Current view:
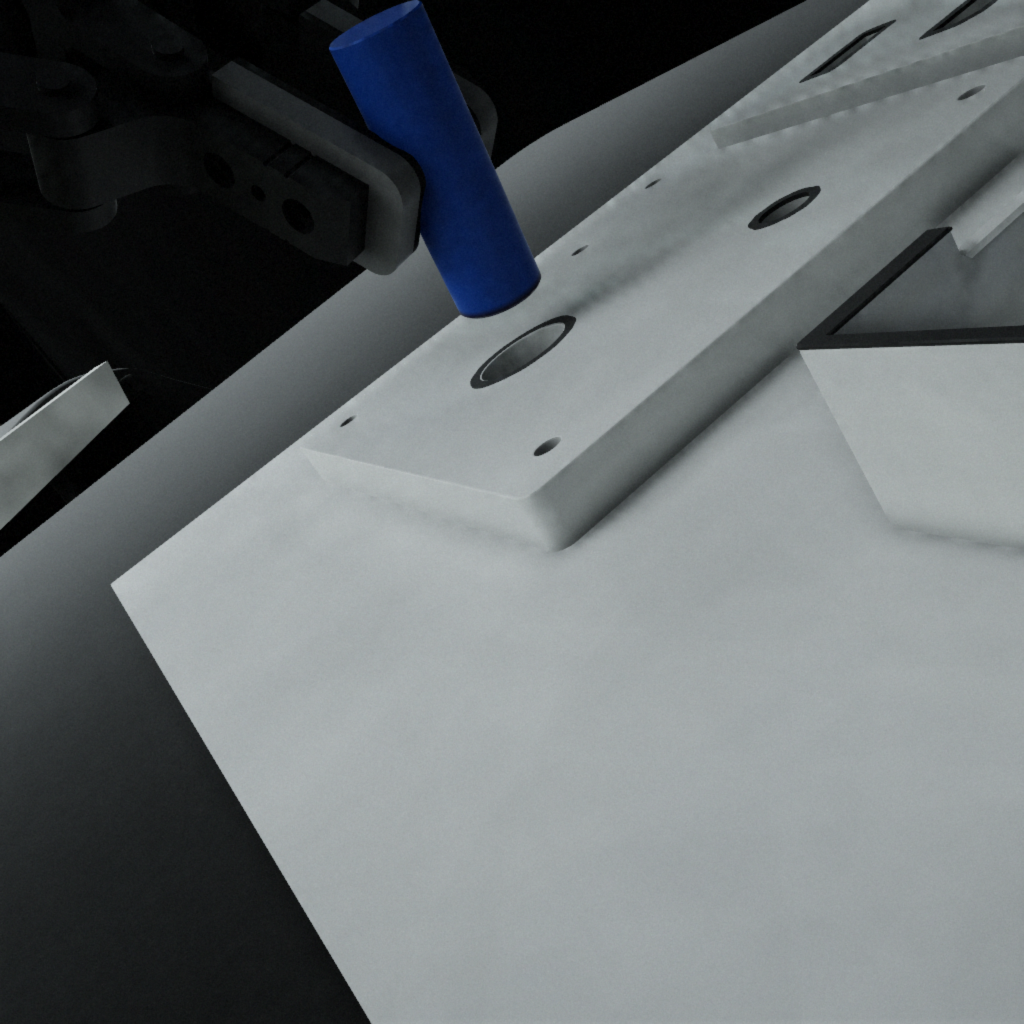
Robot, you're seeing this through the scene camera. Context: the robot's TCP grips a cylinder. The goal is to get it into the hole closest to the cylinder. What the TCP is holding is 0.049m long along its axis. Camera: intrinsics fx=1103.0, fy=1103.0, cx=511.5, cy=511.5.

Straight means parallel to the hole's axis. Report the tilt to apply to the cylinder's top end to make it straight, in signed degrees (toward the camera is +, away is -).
-12°
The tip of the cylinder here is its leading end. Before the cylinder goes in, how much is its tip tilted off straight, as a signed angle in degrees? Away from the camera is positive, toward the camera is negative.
+12°
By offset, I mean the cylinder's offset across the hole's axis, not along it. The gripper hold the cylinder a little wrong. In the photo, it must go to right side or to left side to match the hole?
Left side
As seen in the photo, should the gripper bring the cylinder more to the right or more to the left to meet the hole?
It should bring it more to the left.
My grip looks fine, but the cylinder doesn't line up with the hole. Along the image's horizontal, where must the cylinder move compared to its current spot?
To the left of it.
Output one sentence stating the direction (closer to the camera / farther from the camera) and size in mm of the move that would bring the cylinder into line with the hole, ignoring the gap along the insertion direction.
Move it 7.2 mm closer to the camera.
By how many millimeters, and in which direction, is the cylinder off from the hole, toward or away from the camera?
7.2 mm away from the camera
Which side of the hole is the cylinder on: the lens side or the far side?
the far side
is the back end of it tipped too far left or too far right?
right
